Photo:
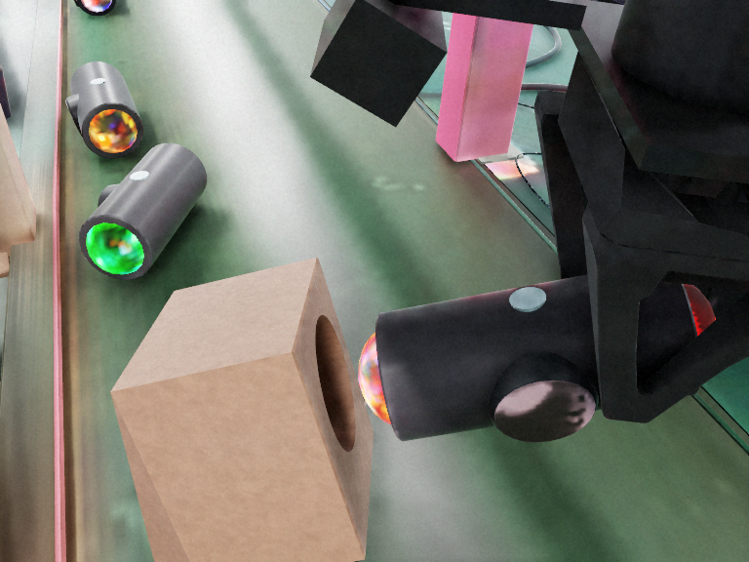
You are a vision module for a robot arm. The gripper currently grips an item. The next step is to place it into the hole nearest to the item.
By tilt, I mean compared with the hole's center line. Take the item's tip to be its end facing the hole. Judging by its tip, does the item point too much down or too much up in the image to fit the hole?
up
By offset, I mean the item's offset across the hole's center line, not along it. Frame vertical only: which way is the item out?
Toward the bottom
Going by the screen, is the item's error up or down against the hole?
The error is down on the screen.
